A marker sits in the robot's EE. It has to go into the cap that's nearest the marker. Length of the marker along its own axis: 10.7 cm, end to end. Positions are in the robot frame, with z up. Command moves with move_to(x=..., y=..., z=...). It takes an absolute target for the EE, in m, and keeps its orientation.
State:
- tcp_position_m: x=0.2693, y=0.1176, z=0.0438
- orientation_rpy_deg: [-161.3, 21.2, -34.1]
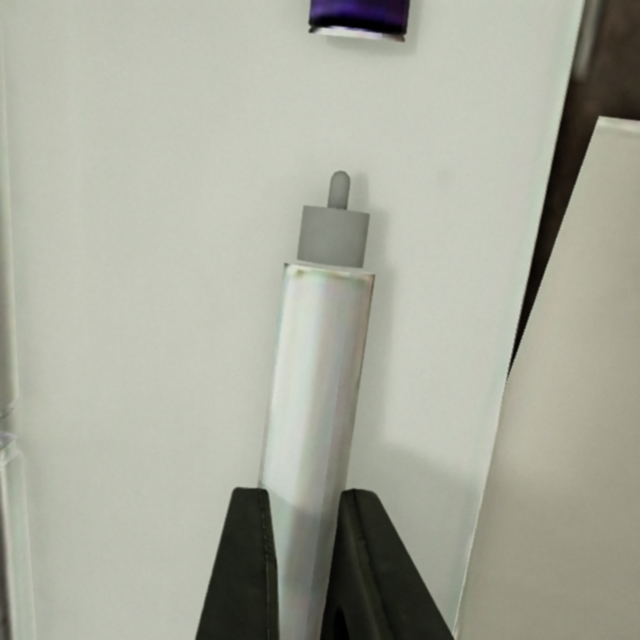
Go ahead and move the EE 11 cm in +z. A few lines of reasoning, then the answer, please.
Now at x=0.2693, y=0.1176, z=0.0438
Move by x=0.0000, y=0.0000, z=0.1100
x: 0.2693 + 0.0000 = 0.2693
y: 0.1176 + 0.0000 = 0.1176
z: 0.0438 + 0.1100 = 0.1538
=> move_to(x=0.2693, y=0.1176, z=0.1538)
